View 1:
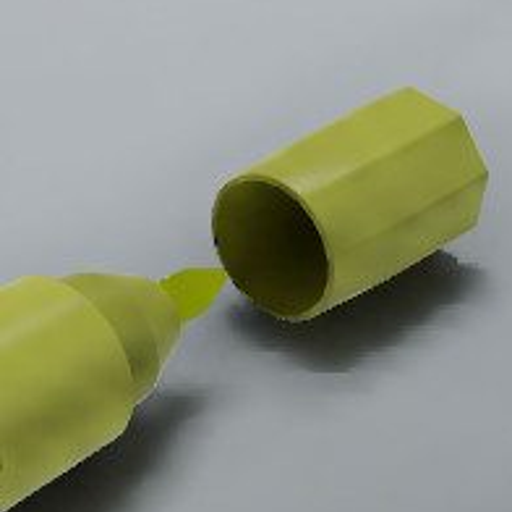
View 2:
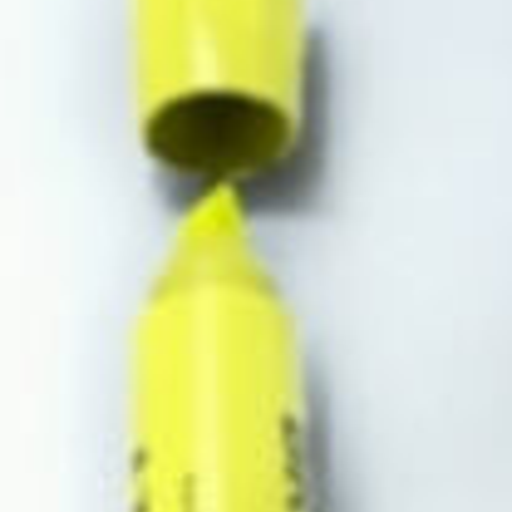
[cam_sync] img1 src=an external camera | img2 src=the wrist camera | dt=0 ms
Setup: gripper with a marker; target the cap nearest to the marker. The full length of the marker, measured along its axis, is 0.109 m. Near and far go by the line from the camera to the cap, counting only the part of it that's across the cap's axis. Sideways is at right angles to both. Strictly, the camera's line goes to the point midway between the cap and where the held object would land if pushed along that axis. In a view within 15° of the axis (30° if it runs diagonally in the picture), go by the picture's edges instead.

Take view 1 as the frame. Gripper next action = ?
It's lined up and straight, so guide it straight in.
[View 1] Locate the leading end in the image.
[213, 278]
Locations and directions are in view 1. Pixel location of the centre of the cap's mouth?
[270, 248]
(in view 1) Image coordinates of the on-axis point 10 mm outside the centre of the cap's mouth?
[189, 293]
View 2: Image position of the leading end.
[213, 191]
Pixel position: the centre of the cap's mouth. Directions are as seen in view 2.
[217, 134]
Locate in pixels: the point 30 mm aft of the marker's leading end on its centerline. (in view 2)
[222, 462]
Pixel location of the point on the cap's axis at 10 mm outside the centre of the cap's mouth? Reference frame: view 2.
[219, 217]
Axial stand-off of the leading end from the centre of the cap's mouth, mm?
6.8 mm
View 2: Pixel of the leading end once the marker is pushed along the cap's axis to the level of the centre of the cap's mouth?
[212, 136]
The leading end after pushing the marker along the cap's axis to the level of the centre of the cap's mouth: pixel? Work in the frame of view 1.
[266, 249]
